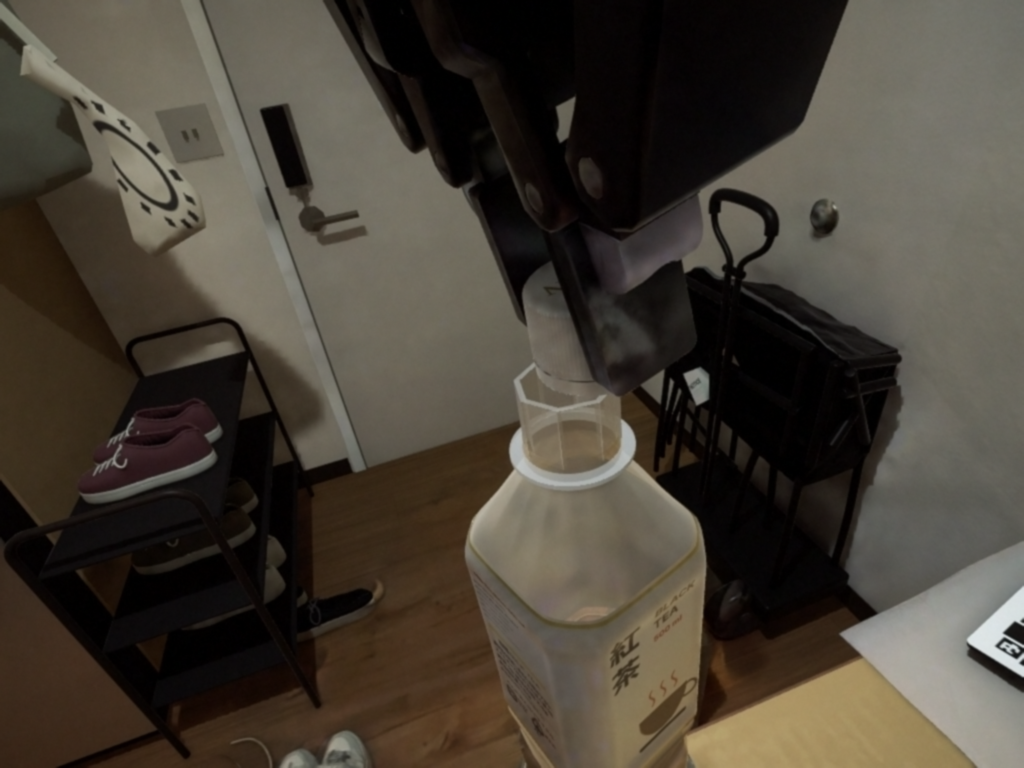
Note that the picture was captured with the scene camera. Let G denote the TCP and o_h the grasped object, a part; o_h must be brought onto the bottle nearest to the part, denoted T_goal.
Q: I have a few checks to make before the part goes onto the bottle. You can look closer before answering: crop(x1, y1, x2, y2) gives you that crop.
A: crop(420, 200, 730, 510)
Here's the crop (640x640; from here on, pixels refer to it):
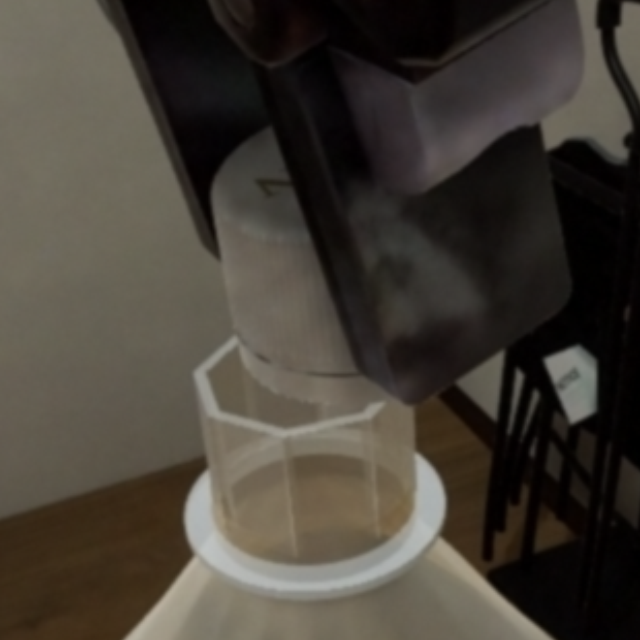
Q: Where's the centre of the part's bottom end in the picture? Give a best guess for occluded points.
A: (372, 321)
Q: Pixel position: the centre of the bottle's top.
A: (299, 372)
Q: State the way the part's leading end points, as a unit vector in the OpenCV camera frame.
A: [0.23, 0.78, 0.57]
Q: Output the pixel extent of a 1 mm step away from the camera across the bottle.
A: 4.6
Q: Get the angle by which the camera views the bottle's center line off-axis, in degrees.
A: 58
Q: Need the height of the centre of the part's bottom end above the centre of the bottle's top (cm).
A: 0.55
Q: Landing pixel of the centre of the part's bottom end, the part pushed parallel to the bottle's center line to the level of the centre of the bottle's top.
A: (374, 361)
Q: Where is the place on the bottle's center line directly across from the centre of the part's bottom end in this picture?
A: (295, 332)
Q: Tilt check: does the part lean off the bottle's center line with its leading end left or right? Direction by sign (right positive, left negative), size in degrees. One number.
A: 5
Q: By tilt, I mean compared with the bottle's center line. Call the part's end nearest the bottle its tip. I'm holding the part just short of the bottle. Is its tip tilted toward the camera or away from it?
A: Away from the camera.
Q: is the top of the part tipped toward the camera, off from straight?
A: yes
